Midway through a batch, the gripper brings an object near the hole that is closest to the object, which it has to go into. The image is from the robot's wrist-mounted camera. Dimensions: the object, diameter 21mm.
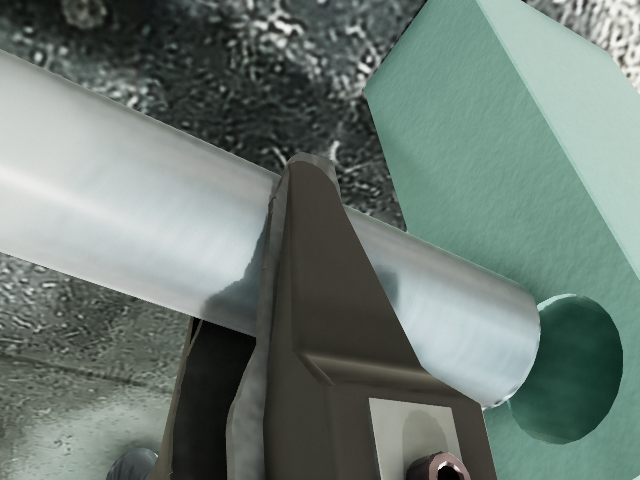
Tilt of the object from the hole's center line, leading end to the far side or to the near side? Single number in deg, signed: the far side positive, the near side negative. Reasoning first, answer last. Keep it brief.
If it were straight, the object would be seen about 48° from end-on
It's seen about 50° from end-on
Its back end leans 50 - 48 = 2° to the far side, so its leading end points to the near side
Answer: -2

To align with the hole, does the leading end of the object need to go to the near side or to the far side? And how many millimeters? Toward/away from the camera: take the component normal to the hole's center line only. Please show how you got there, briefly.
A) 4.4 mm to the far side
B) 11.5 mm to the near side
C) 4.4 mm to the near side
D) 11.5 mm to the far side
Leading end at [488, 343], hole at [558, 367]
Gap along the axis ≈ 3.6 mm
Pushed straight in, it lands at [505, 348]
Its miss has a component of 56.0 px to the far side
Scale that way ≈ 4.85 px/mm
Offset = 56.0 / 4.85 = 11.5 mm
Answer: B

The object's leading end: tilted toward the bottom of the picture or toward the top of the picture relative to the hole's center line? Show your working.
Leading end at [488, 343]
50 mm back along its center line: [201, 230]
If it were straight, that would be at [194, 256]
The difference has a component of 26.1 px toward the top of the picture
At about 7.89 px/mm, that's 26.1 / 7.89 = 3.3 mm
Its back end leans asin(3.3 / 50) = 4° that way, so its leading end points toward the bottom of the picture
Answer: down

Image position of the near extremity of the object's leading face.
[536, 357]

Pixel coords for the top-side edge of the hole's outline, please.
[578, 294]

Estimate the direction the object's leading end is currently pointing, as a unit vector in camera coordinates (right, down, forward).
[0.83, 0.35, 0.43]

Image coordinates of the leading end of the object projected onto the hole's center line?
[540, 362]
